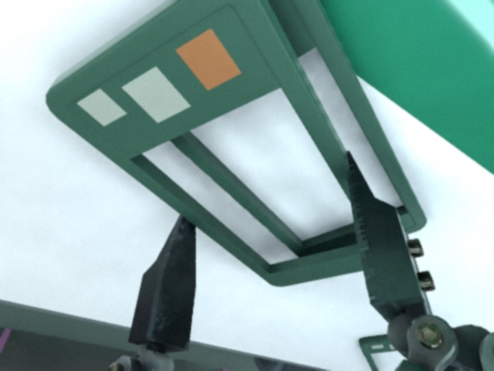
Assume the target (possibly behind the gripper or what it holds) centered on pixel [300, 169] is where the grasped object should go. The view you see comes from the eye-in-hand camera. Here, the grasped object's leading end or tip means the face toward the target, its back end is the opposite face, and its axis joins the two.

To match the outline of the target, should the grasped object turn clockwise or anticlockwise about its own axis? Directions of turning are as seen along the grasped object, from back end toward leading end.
Anticlockwise
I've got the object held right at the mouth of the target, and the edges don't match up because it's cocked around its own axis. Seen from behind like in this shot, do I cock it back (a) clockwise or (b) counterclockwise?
b
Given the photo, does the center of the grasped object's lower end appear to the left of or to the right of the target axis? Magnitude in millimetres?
Left, 16.4 mm
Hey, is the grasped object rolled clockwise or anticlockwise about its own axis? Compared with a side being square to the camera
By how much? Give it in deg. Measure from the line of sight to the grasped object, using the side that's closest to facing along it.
Anticlockwise, 29°
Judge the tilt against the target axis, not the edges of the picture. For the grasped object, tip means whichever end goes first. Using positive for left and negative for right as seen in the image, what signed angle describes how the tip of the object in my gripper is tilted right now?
-2°
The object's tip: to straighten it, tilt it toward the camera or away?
Away, by 3°.
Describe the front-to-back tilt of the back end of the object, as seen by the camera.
Leaning away from the camera
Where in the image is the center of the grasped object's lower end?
[265, 190]
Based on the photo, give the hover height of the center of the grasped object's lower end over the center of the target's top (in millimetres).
11.8 mm
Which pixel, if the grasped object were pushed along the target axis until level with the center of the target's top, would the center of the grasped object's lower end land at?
[264, 171]
